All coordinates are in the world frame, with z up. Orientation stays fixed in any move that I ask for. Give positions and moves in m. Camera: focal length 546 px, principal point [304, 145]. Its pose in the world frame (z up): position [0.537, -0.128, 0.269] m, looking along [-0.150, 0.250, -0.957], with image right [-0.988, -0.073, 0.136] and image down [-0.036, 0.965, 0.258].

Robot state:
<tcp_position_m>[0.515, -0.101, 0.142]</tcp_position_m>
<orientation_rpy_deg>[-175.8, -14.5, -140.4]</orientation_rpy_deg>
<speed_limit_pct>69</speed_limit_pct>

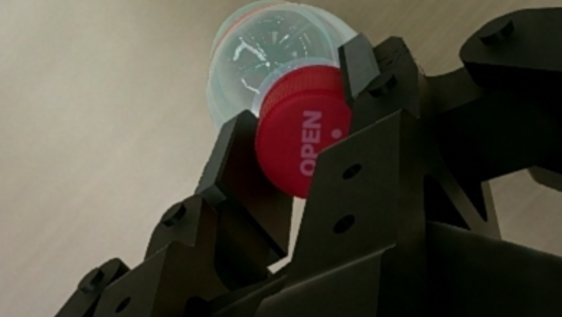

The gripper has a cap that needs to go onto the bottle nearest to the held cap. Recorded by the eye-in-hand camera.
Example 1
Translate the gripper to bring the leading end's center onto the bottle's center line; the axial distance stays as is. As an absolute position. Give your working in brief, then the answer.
Now at [0.515, -0.101, 0.142]
Move by [0.000, 0.002, 0.000]
x: 0.515 + 0.000 = 0.515
y: -0.101 + 0.002 = -0.099
z: 0.142 + 0.000 = 0.142
=> [0.515, -0.099, 0.142]
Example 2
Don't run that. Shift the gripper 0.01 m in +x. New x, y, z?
[0.525, -0.101, 0.142]
